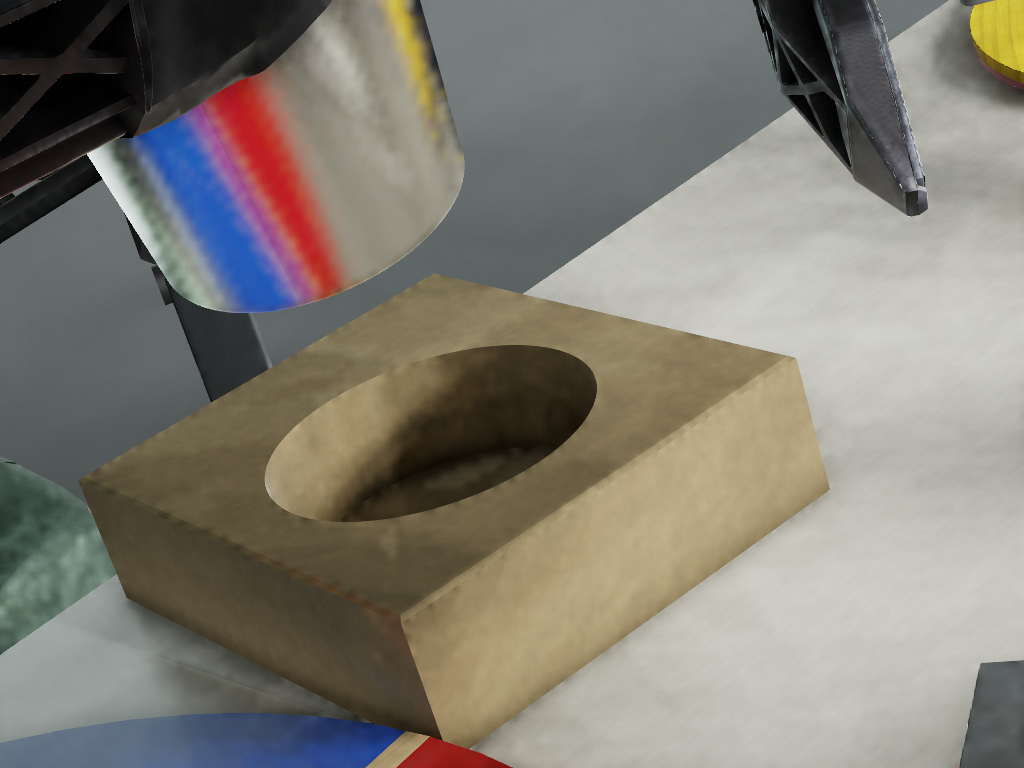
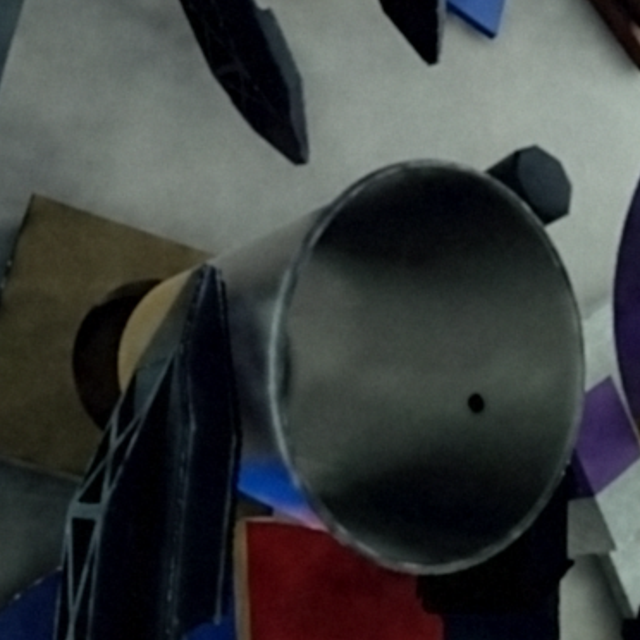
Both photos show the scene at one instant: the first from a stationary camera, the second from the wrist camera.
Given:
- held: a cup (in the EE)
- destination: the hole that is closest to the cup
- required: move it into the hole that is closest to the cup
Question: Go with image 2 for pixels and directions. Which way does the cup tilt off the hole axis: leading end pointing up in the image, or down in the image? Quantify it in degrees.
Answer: Up, 10°
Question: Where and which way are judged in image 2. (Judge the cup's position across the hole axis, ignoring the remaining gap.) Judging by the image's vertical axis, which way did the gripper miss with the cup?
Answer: Down
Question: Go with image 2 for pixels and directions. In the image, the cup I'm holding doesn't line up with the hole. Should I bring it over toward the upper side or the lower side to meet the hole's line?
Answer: upper
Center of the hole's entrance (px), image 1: (429, 428)
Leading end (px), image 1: (315, 214)
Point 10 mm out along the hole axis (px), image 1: (409, 369)
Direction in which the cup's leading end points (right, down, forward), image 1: [0.31, 0.75, 0.59]
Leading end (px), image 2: (208, 366)
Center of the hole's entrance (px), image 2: (162, 366)
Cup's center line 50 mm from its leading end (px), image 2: (331, 367)
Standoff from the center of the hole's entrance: 38.5 mm
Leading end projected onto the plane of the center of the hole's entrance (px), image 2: (161, 391)
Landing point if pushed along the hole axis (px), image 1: (397, 452)
